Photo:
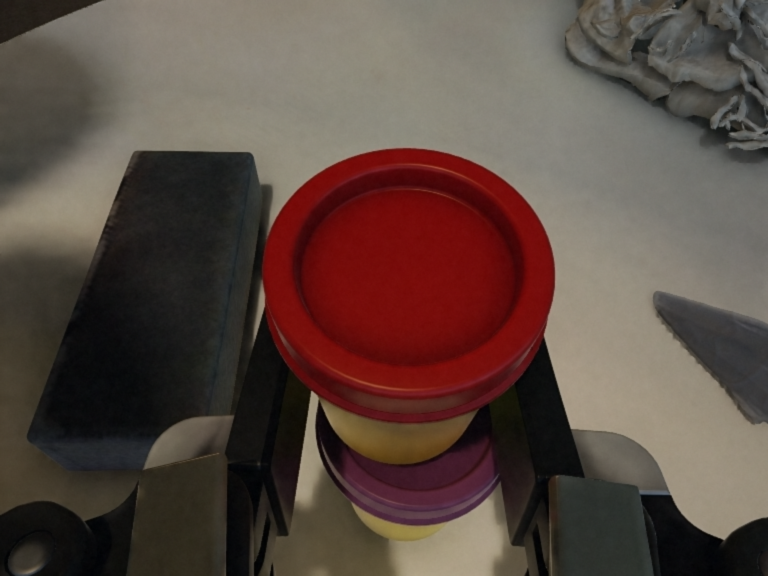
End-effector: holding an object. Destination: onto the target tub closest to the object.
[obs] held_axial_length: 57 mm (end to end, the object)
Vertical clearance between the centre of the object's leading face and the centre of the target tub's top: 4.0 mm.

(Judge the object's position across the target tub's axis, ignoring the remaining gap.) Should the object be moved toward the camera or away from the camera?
toward the camera
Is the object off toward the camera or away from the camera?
away from the camera
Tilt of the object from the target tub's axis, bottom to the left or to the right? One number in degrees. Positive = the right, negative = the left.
0.1
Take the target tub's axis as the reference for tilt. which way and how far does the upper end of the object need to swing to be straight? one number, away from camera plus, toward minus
+7.4°
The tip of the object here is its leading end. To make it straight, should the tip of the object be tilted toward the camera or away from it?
The tip should be tilted 7.4° toward the camera.
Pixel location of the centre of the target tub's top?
(416, 406)
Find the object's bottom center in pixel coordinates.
(398, 386)
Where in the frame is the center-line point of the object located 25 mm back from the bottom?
(402, 343)
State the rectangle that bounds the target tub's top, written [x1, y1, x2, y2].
[316, 322, 516, 509]
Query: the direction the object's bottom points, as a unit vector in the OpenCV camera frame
[0.00, 0.49, 0.87]
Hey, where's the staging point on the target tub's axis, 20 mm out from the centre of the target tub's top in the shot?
(423, 366)
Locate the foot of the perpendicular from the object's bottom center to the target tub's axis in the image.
(417, 399)
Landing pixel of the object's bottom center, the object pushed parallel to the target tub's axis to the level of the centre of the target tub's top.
(398, 393)
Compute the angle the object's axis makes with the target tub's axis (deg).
7.4
